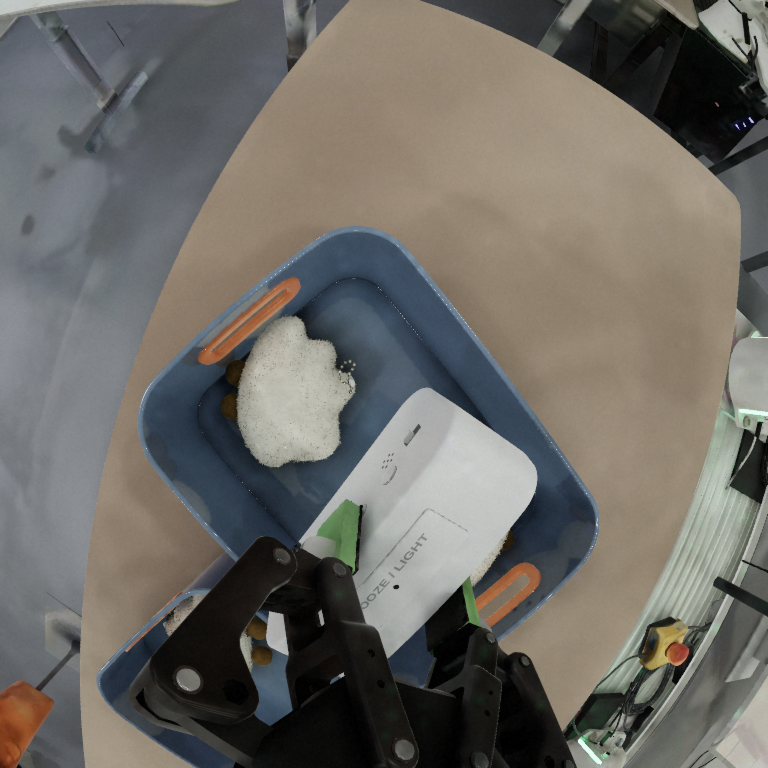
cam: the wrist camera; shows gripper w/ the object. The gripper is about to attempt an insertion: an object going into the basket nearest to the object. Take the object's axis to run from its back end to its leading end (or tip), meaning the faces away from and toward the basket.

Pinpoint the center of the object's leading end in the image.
(375,507)

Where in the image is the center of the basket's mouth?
(386,491)

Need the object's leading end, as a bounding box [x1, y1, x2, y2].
[282, 396, 472, 594]

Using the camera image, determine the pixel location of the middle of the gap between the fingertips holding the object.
(395,543)

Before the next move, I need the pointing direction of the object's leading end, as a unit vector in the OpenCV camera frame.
[-0.15, -0.16, 0.98]

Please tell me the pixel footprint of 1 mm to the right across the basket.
1.7

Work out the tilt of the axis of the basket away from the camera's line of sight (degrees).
16.9

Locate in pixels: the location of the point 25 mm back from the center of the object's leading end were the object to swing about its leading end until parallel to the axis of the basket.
(380,522)

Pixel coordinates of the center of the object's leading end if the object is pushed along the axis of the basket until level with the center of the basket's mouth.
(372,496)

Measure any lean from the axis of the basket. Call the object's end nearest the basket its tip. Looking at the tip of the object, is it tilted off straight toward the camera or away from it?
Toward

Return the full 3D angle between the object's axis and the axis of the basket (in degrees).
9.4
